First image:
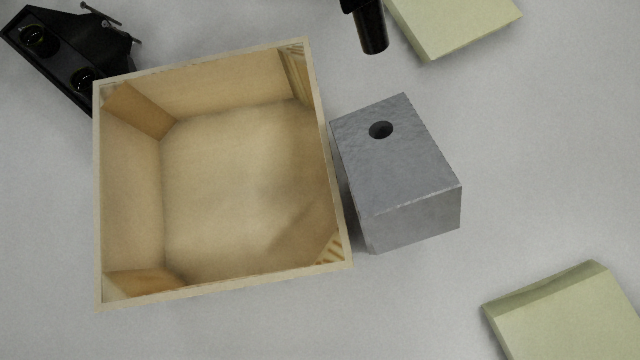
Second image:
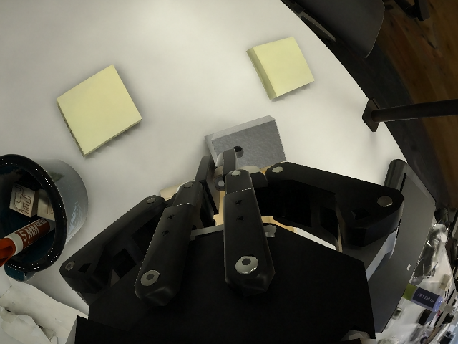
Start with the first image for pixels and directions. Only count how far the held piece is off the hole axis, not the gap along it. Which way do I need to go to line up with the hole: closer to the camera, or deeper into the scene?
Closer to the camera.
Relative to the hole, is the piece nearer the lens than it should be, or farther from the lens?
Farther
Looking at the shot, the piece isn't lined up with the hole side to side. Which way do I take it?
Left
